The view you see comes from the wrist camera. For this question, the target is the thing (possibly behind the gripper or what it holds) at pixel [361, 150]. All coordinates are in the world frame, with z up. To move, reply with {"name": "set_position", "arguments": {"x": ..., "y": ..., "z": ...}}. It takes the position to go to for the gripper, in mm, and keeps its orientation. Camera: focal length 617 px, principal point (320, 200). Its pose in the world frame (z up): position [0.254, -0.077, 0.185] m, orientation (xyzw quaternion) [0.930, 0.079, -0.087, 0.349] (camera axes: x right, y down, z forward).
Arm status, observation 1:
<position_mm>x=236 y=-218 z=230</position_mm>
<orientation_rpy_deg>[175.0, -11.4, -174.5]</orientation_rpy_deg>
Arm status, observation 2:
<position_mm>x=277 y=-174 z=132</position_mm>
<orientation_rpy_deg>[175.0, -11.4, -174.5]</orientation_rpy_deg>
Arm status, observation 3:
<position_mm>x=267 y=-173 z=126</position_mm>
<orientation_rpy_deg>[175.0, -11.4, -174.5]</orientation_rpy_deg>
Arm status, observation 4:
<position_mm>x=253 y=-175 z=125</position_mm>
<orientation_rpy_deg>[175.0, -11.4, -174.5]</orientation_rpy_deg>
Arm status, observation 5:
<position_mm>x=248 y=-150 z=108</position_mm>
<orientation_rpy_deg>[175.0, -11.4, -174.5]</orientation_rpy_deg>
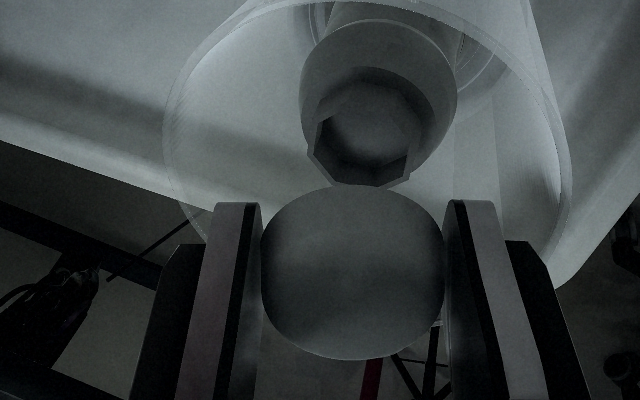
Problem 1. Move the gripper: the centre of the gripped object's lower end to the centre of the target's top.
{"name": "set_position", "arguments": {"x": 244, "y": -154, "z": 72}}
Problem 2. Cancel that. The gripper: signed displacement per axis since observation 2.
x=-29 y=24 z=-24
